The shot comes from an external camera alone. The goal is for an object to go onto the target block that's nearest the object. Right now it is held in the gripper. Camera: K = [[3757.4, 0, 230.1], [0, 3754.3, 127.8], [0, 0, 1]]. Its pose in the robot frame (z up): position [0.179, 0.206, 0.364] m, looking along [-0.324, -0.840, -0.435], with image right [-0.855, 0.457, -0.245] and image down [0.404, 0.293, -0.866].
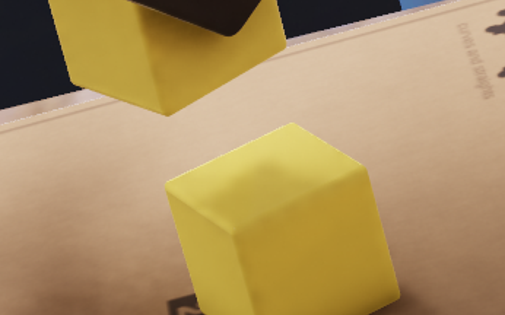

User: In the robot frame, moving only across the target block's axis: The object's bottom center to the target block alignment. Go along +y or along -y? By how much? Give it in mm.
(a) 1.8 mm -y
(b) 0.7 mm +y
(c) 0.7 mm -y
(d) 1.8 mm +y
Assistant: a
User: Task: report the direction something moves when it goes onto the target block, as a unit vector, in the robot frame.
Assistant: [0.00, 0.00, -1.00]
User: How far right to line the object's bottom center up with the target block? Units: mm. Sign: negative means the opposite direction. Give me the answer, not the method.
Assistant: 8.2
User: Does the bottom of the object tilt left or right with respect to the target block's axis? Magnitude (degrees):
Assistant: left, 1 deg
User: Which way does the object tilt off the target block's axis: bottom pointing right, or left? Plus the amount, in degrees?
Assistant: left, 1 deg
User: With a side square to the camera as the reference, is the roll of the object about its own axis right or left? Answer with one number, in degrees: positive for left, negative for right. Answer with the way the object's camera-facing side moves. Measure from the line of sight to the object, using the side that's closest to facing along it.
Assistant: -33
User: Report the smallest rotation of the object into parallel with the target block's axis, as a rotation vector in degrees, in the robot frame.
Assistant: [0, 1, 0]
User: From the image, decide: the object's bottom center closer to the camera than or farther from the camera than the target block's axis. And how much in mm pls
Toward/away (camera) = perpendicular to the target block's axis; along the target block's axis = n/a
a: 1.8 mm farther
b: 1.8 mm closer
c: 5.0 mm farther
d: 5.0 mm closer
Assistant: d
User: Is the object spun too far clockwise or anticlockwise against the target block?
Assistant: anticlockwise
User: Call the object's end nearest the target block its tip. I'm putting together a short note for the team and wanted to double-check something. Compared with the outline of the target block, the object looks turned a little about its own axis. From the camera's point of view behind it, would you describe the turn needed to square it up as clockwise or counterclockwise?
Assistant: Clockwise
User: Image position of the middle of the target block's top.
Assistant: (263, 173)
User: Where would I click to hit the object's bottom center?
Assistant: (179, 67)
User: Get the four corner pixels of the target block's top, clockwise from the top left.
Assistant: (159, 182), (293, 118), (369, 165), (231, 231)
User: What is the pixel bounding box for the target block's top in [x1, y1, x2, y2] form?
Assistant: [159, 118, 369, 231]
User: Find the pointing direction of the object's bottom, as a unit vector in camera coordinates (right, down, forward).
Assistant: [0.23, 0.87, 0.44]
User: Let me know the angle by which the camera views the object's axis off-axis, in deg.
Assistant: 65 deg
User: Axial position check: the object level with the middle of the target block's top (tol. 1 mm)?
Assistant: no
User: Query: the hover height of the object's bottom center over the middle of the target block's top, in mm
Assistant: 24.5 mm
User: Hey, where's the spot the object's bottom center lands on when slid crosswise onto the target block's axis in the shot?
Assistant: (226, 40)
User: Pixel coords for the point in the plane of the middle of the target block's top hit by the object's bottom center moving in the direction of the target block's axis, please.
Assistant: (218, 201)
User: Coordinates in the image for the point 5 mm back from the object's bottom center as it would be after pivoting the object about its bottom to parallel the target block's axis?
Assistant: (171, 39)
